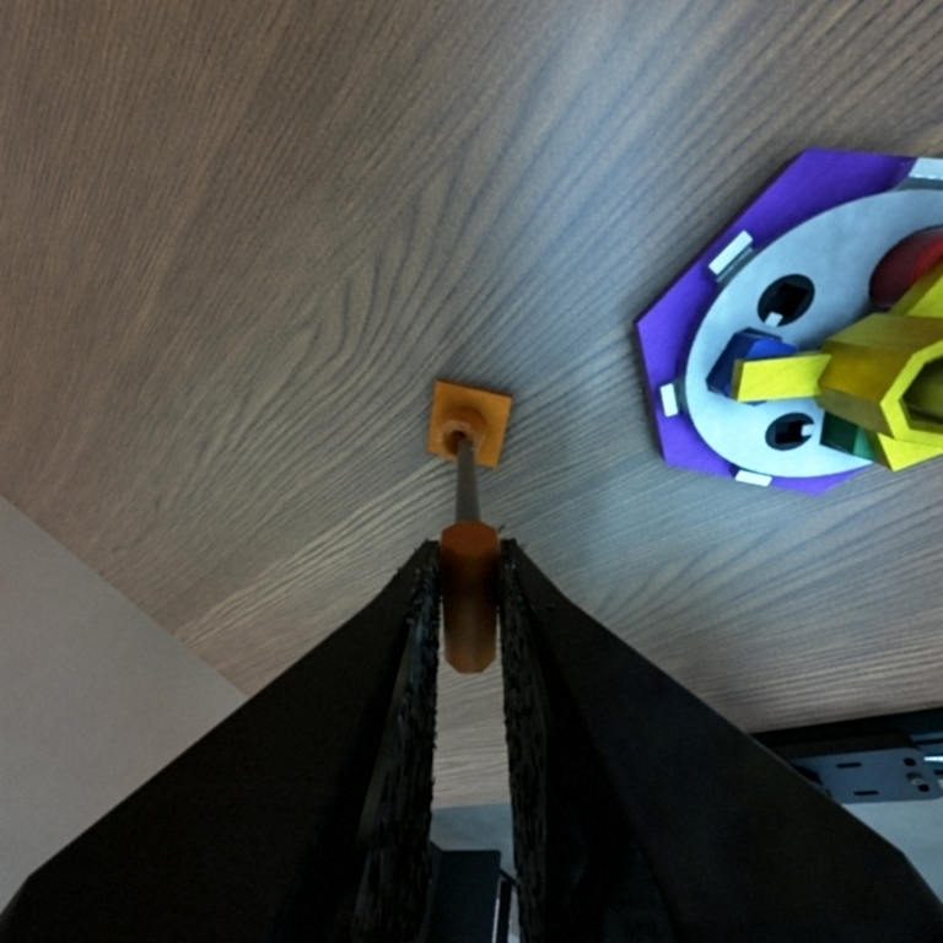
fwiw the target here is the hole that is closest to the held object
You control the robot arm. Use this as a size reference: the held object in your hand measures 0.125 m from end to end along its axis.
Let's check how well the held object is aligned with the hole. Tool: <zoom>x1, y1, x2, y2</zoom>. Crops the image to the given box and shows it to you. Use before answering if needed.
<zoom>400, 370, 530, 500</zoom>
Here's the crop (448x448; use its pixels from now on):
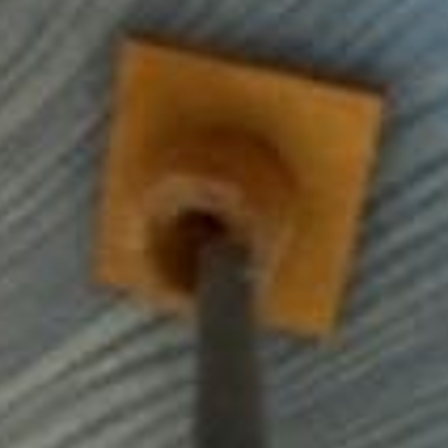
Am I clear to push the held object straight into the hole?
No. Tilt the held object's tail end 13° to the left and 3° toward the bottom of the picture, pivoting on its leading end. Shift the held object 0.0066 m to the left. Then slide it straight in.
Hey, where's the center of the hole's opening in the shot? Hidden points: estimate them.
[192, 249]
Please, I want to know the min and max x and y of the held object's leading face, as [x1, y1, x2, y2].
[204, 239, 247, 279]
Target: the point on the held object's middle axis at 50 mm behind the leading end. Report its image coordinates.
[229, 392]
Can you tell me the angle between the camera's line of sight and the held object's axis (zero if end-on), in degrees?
20°
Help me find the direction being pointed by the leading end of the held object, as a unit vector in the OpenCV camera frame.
[-0.02, -0.41, 0.91]
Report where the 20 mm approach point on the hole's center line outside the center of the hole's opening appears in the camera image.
[160, 297]
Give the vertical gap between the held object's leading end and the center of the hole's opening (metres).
0.0035 m
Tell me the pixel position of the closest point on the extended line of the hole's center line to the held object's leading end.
[187, 257]
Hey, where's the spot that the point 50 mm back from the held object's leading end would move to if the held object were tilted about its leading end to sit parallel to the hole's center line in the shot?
[139, 405]
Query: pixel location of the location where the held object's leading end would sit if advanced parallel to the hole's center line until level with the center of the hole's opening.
[230, 251]
